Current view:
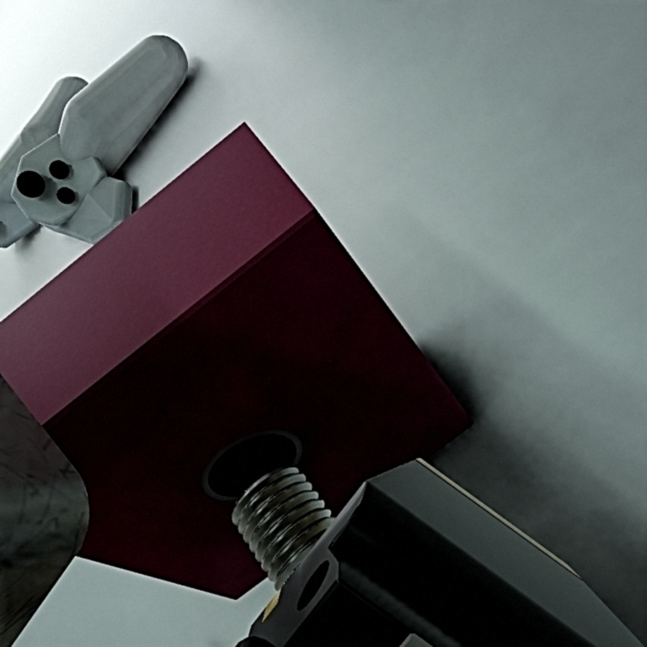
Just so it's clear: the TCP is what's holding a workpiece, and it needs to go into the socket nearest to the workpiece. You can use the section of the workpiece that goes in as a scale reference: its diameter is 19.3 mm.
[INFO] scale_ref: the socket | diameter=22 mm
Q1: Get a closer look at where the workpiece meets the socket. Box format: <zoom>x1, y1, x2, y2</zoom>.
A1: <zoom>140, 390, 330, 580</zoom>
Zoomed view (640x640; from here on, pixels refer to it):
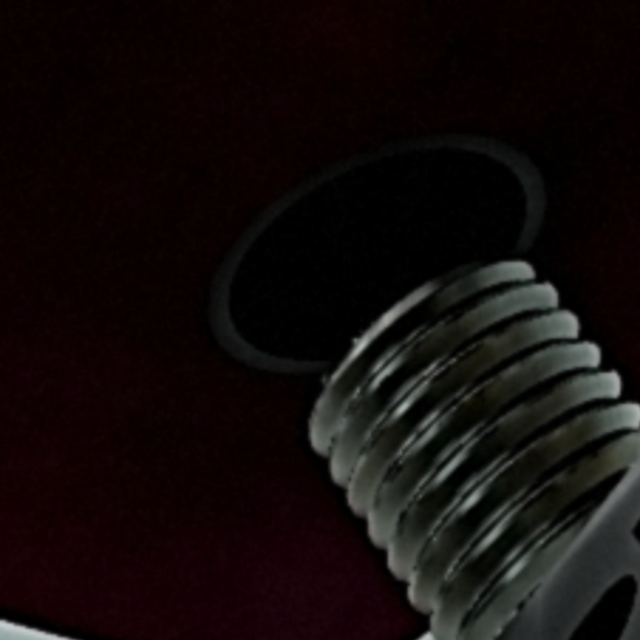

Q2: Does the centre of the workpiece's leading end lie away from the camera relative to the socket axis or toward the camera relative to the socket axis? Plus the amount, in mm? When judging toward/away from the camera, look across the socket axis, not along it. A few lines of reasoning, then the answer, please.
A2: Leading end at (415, 340), socket at (381, 258)
Gap along the axis ≈ 5.5 mm
Pushed straight in, it lands at (388, 278)
Its miss has a component of 20.8 px away from the camera
Scale that way ≈ 7.88 px/mm
Offset = 20.8 / 7.88 = 2.6 mm
Final answer: Away, 2.6 mm

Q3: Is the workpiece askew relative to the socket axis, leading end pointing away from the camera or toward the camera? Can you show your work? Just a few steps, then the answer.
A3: If it were straight, the workpiece would be seen about 59° from end-on
It's seen about 70° from end-on
Its back end leans 70 - 59 = 11° away from the camera, so its leading end points toward the camera
Final answer: Toward
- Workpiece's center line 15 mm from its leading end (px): (537, 520)
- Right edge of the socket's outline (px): (524, 190)
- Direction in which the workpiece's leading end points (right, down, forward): [-0.59, -0.65, 0.48]
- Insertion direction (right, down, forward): [-0.41, -0.62, 0.67]
